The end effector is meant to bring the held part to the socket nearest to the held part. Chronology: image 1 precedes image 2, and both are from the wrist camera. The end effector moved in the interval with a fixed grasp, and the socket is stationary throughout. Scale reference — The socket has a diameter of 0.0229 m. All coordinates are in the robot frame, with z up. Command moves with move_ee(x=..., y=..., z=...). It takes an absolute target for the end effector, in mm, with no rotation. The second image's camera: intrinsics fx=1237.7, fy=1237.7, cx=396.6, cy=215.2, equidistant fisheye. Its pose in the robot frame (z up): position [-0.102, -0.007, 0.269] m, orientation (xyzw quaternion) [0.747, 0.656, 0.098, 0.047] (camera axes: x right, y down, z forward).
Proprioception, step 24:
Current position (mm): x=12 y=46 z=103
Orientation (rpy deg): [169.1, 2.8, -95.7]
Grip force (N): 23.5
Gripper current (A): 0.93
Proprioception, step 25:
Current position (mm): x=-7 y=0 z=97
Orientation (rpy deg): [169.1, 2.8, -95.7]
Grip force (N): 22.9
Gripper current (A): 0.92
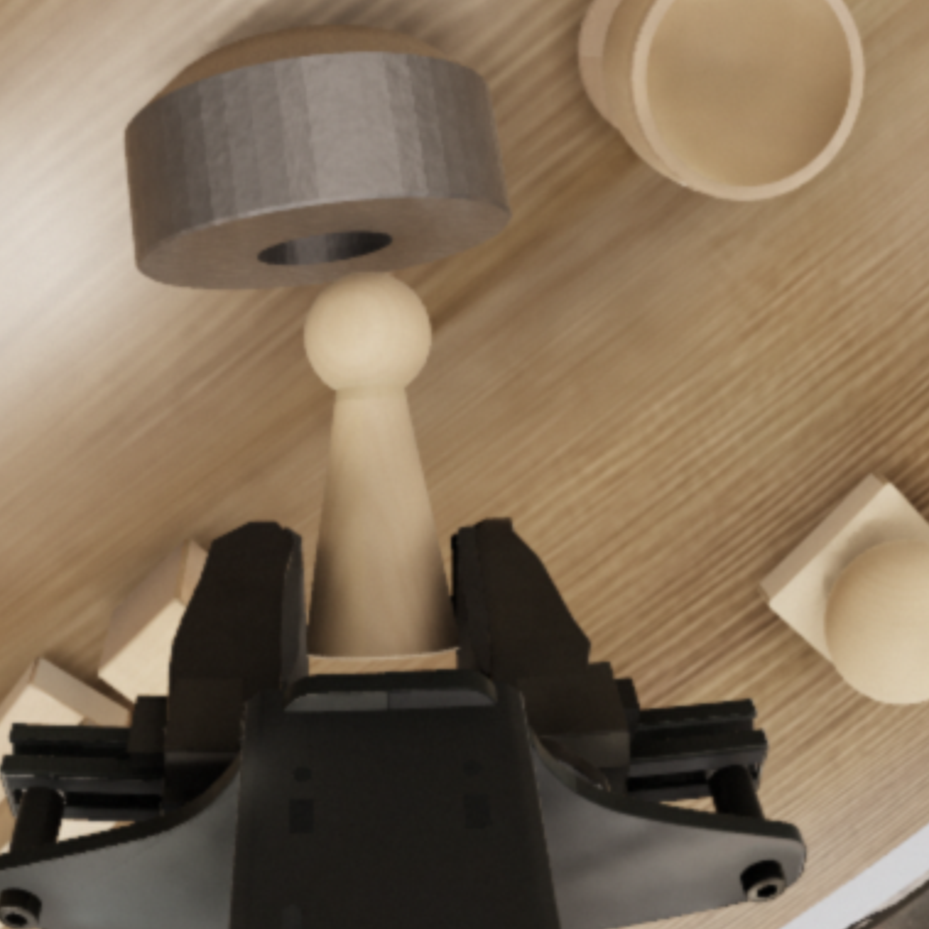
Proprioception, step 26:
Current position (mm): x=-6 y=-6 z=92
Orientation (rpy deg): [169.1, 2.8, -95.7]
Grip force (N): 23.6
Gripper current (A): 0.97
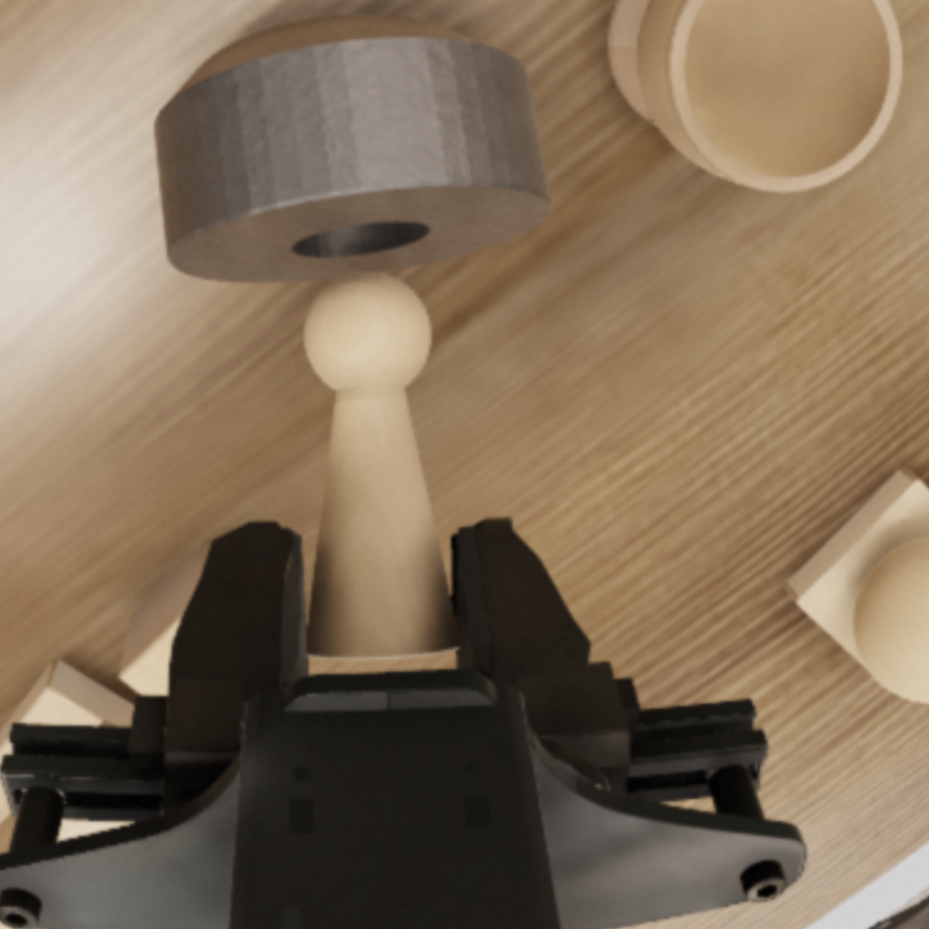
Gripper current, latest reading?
0.97 A
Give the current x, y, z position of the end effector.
x=-6 y=-6 z=92
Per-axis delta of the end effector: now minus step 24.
x=-18 y=-52 z=-11
